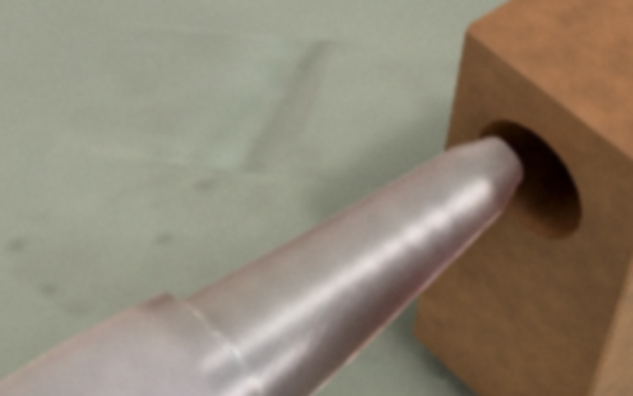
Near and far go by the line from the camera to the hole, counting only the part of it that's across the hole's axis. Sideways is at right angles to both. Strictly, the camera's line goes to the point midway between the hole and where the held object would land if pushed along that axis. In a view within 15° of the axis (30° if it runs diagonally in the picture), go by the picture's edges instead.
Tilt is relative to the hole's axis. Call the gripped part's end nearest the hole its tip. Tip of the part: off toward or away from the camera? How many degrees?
Toward, 7°
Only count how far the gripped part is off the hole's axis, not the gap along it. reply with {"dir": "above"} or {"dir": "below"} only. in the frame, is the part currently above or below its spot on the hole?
{"dir": "above"}
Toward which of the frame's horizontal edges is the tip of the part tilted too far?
Toward the top edge
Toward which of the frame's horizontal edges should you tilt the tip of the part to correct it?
Toward the bottom edge
